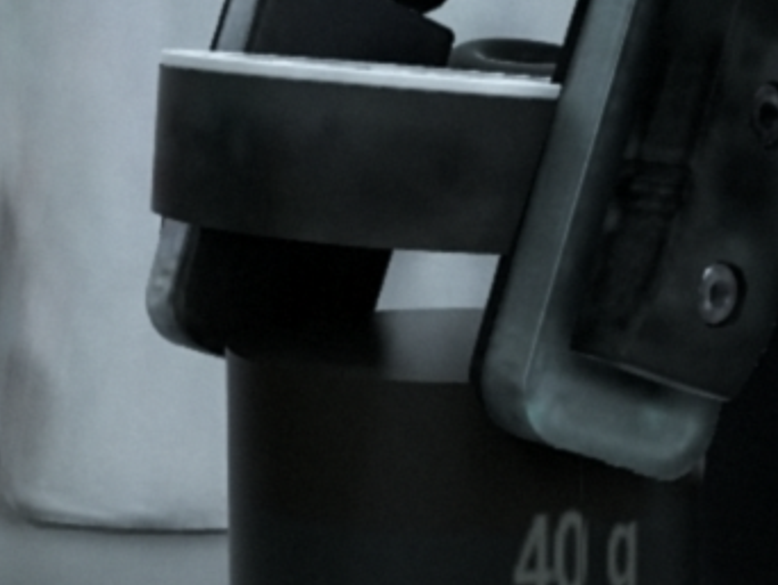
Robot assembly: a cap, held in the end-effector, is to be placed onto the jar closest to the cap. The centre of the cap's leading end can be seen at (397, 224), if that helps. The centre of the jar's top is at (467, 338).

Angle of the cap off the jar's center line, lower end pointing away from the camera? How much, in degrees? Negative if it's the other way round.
0
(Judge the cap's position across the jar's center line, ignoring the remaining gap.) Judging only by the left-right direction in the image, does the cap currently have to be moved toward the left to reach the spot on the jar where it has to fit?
No
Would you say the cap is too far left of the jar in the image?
Yes
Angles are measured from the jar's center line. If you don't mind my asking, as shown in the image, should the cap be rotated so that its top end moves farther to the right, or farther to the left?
Its top end should move 4° farther to the left.
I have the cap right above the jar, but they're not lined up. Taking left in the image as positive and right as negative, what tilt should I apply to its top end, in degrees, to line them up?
4°
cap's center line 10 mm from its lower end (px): (405, 105)
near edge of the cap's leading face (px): (392, 249)
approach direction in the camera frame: [-0.01, 0.99, 0.12]
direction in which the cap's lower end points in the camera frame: [-0.08, 0.99, 0.11]
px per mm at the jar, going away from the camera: 1.7
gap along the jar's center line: 9.7 mm
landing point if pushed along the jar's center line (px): (397, 339)
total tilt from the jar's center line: 4°
